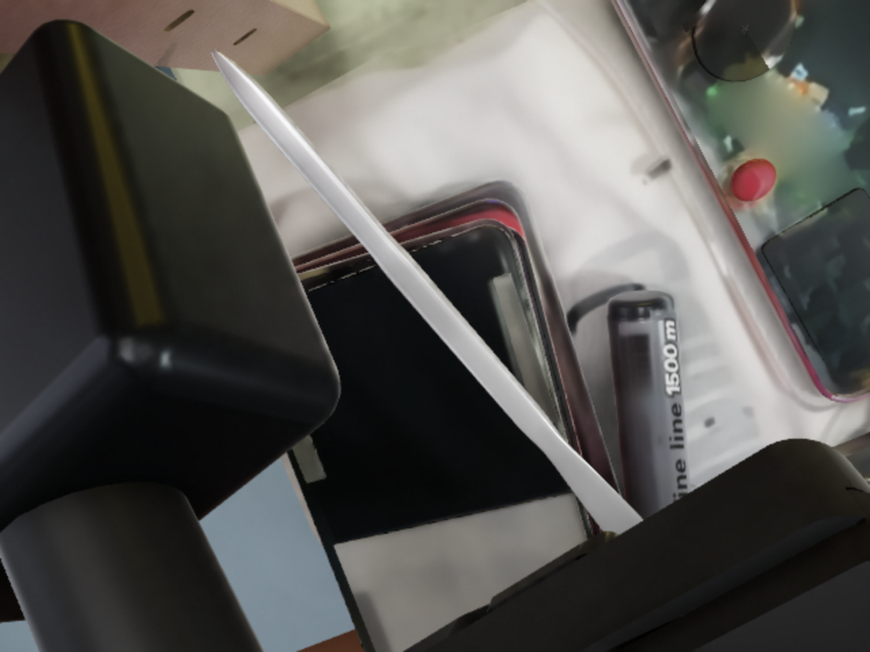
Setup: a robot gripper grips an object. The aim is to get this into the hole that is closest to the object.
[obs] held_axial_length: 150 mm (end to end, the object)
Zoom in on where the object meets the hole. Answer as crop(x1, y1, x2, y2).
crop(110, 0, 330, 220)
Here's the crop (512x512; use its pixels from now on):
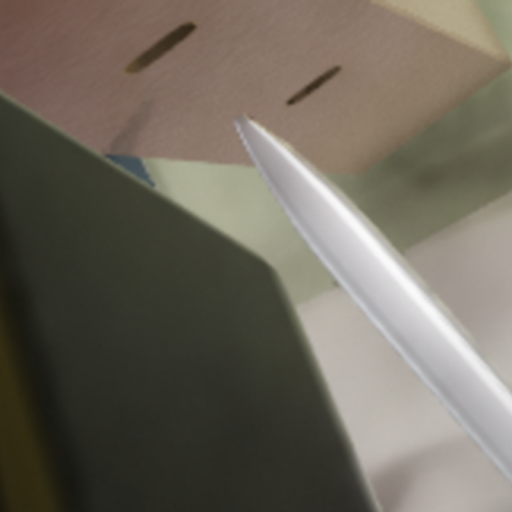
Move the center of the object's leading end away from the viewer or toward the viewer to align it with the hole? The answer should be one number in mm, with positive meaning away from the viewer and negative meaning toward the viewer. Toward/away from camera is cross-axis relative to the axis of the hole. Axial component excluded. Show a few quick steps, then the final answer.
Leading end at (237, 116), hole at (160, 48)
Gap along the axis ≈ 6.4 mm
Pushed straight in, it lands at (188, 42)
Its miss has a component of 9.7 px away from the viewer
Scale that way ≈ 3.92 px/mm
Offset = 9.7 / 3.92 = 2.5 mm
=> -2.5
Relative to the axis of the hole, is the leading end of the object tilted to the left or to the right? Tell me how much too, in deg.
Left, 7°
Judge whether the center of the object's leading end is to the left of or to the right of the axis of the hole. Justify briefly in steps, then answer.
Leading end at (237, 116), hole at (160, 48)
Gap along the axis ≈ 6.4 mm
Pushed straight in, it lands at (188, 42)
Its miss has a component of 25.9 px to the right
Scale that way ≈ 12.85 px/mm
Offset = 25.9 / 12.85 = 2.0 mm
=> Right
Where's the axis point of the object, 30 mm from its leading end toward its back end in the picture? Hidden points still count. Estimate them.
(492, 411)
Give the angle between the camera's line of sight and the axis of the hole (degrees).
74°
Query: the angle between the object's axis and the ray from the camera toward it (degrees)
76°
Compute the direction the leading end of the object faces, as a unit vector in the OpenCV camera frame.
[-0.64, -0.74, -0.21]
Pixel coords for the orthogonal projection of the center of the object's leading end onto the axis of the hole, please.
(211, 123)
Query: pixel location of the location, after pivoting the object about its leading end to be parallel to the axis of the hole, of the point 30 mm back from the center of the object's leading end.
(455, 439)
